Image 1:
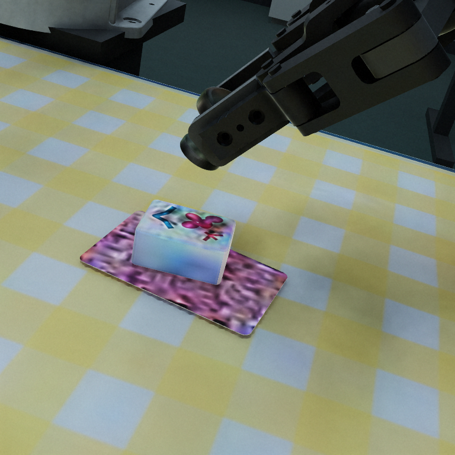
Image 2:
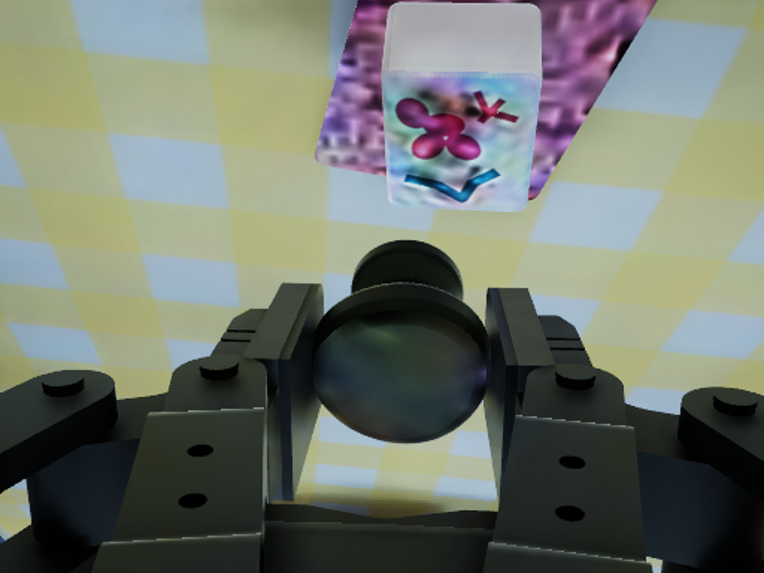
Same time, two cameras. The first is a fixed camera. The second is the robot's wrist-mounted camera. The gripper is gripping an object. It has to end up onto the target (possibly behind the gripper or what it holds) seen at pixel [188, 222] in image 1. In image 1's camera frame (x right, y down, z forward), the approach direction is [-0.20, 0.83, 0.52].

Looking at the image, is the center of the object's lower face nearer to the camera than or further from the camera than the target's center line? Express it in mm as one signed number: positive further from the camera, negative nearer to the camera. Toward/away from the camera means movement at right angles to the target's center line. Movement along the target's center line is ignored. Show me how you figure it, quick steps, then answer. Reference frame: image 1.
Image 1: leading end at (199, 154), target at (188, 222)
Image 2: leading end at (407, 285), target at (458, 151)
Let g be the gap along the axis, d the offset away from image 1's camera, and s the offset to the right in image 1
s ≈ -1.1 mm
In image 1 it looks 31.0 mm out along the axis: 0.85 g + 0.52 d = 31.0
In image 2 it looks -8.3 mm across the axis (right is positive): -0.99 d - 0.12 s = -8.3
Solving: g = 31.3 mm, d = 8.5 mm
=> 8.5
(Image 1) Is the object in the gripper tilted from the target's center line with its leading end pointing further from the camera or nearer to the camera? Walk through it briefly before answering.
Leading end at (199, 154)
10 mm back along its center line: (211, 138)
If it were straight, that would be at (202, 134)
The difference has a component of 0.8 px nearer to the camera
At about 0.91 px/mm, that's 0.8 / 0.91 = 0.9 mm
Its tail end leans asin(0.9 / 10) = 5° that way, so its leading end points further from the camera
=> Further
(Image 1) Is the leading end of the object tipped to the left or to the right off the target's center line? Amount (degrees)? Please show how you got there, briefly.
Leading end at (199, 154)
10 mm back along its center line: (211, 138)
If it were straight, that would be at (202, 134)
The difference has a component of 8.8 px to the right
At about 2.27 px/mm, that's 8.8 / 2.27 = 3.9 mm
Its tail end leans asin(3.9 / 10) = 23° that way, so its leading end points to the left
=> Left, 23 degrees
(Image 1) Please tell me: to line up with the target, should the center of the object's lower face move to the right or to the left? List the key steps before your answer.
Leading end at (199, 154), target at (188, 222)
Gap along the axis ≈ 31.2 mm
Pushed straight on, it lands at (187, 213)
Its miss has a component of 2.4 px to the left
Scale that way ≈ 2.13 px/mm
Offset = 2.4 / 2.13 = 1.1 mm
=> Right
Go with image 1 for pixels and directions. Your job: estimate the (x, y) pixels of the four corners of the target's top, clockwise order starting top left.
(152, 197), (237, 218), (227, 251), (135, 227)
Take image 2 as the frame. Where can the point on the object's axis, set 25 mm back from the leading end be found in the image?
(403, 371)
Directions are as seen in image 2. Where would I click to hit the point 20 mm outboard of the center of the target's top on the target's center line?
(454, 231)
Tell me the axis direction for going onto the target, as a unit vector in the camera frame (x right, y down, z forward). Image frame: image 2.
[0.08, -0.85, 0.52]
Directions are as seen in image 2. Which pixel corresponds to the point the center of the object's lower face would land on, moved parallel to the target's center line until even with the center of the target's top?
(417, 156)
